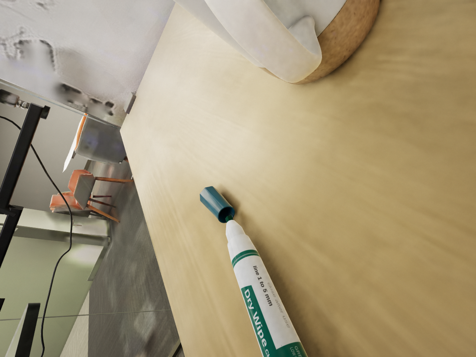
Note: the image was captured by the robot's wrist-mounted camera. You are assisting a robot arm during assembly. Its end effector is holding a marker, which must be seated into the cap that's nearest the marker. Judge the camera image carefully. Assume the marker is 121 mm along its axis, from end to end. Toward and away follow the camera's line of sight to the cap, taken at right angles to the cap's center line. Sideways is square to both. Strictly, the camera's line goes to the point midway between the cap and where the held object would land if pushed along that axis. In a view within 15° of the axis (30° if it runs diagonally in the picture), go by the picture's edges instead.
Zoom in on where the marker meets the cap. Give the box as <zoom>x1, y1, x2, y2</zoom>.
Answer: <zoom>180, 170, 280, 270</zoom>
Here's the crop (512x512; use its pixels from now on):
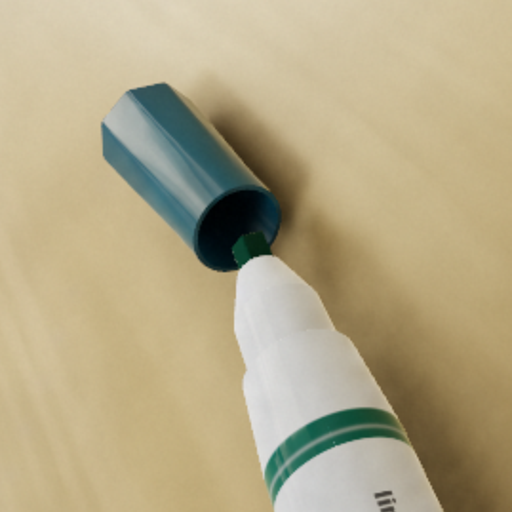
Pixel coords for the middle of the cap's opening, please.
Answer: x=238, y=229
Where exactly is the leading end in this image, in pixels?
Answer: x=249, y=234
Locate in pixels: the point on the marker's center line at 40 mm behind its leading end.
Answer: x=346, y=472
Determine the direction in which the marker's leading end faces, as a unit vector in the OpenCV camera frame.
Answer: [-0.32, -0.59, 0.74]
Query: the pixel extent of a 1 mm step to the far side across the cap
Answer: 5.2
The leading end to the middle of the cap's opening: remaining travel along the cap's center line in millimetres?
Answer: 5.3 mm
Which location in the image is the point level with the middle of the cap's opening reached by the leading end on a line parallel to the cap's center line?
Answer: x=233, y=216
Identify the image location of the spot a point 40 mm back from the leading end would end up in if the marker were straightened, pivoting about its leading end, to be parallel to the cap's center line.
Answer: x=404, y=403
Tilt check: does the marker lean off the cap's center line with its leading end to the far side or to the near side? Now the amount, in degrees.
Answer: near side, 5.5°
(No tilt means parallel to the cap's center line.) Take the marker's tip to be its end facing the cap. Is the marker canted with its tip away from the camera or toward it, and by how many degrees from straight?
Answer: Tip toward the camera, 5.5°
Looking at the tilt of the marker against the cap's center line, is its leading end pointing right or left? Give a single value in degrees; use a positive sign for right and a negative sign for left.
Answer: 15.0
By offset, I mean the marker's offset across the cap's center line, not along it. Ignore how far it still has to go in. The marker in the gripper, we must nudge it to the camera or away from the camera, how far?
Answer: Away from the camera, 2.4 mm.
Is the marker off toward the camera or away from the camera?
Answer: toward the camera
